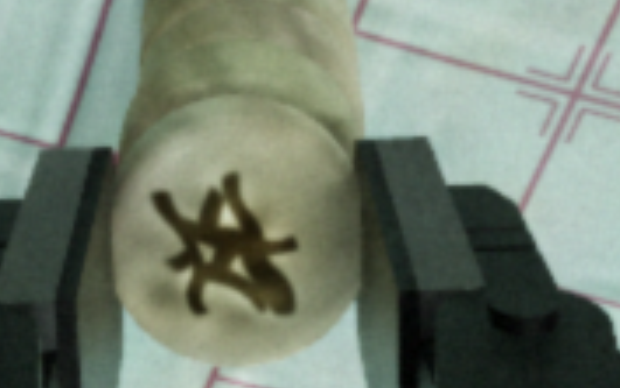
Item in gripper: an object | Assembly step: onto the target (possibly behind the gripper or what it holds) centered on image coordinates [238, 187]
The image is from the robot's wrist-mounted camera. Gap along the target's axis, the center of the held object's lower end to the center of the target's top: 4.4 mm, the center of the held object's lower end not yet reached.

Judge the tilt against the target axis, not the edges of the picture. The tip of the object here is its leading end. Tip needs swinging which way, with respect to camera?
Toward the camera.

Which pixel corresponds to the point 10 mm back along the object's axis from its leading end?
(237, 247)

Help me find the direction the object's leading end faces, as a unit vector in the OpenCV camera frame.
[0.01, -0.22, 0.98]

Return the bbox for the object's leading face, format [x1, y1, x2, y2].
[110, 92, 361, 330]

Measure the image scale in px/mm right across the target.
9.9

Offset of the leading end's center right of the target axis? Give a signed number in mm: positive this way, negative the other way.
-0.3

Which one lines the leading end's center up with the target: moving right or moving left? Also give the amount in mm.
Right, 0.3 mm

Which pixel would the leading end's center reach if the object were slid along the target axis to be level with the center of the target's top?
(236, 189)

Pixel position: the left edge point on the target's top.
(115, 187)

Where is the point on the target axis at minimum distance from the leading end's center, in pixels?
(238, 211)

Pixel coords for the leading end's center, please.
(236, 213)
